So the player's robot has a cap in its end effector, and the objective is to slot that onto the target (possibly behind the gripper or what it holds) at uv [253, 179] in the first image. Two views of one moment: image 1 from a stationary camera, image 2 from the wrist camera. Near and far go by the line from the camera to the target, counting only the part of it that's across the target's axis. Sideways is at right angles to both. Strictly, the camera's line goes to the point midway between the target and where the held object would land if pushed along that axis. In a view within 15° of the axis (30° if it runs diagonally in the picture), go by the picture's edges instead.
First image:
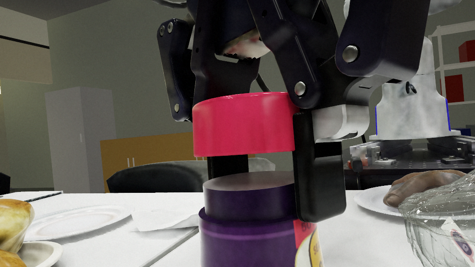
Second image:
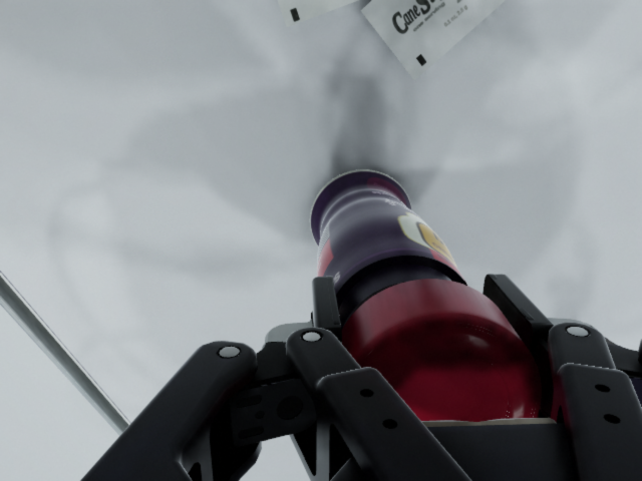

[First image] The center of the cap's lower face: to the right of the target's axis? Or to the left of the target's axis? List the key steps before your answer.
Leading end at (255, 152), target at (253, 179)
Gap along the axis ≈ 10.9 mm
Pushed straight on, it lands at (257, 178)
Its miss has a component of 4.6 px right
Scale that way ≈ 2.41 px/mm
Offset = 4.6 / 2.41 = 1.9 mm
Answer: Right
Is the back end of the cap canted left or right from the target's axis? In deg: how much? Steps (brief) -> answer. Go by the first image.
Leading end at (255, 152)
20 mm back along its center line: (252, 104)
If it were straight, that would be at (251, 104)
The difference has a component of 1.0 px right
At about 2.41 px/mm, that's 1.0 / 2.41 = 0.4 mm
Its back end leans asin(0.4 / 20) = 1° that way, so its leading end points left
Answer: 1° right
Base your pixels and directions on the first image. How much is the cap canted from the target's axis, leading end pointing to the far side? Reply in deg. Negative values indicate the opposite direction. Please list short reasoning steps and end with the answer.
If it were straight, the cap would be seen about 85° from end-on
It's seen about 89° from end-on
Its back end leans 89 - 85 = 4° to the far side, so its leading end points to the near side
Answer: -4
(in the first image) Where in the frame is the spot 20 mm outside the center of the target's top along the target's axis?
(248, 131)
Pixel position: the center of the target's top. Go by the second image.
(409, 343)
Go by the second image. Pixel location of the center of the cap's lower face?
(423, 361)
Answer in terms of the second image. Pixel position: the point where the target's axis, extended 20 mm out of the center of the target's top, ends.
(426, 386)
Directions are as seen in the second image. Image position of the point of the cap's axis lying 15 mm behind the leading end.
(436, 393)
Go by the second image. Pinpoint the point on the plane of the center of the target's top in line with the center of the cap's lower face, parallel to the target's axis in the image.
(414, 340)
